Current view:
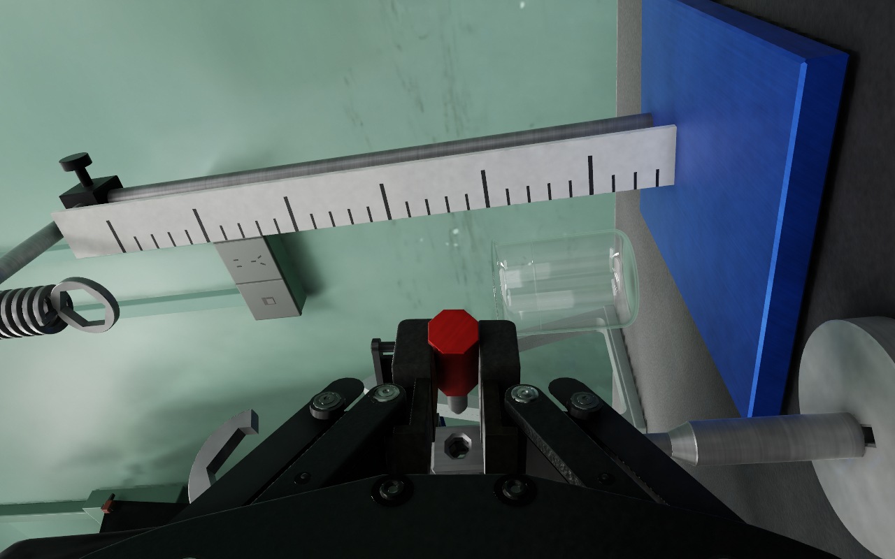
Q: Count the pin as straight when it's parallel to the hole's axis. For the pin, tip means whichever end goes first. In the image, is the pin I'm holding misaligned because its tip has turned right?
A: No
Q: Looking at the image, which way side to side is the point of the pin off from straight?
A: Left
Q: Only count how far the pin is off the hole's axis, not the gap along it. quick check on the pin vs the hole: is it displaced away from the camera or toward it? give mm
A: away from the camera, 7.9 mm
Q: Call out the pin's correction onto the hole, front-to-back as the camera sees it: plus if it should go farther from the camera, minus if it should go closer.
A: -7.9 mm
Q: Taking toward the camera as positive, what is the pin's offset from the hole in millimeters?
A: -7.9 mm
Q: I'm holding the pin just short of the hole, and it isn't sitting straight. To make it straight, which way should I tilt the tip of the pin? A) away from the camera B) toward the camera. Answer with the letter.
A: B
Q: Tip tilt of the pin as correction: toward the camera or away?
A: As correction, the tip should be tilted 8° toward the camera.
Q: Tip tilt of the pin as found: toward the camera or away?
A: As found, the tip is tilted 8° away from the camera.
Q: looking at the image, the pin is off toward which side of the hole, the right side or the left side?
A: the right side
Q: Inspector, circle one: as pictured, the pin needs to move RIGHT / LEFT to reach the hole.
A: Left
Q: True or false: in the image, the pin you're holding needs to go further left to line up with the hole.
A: True
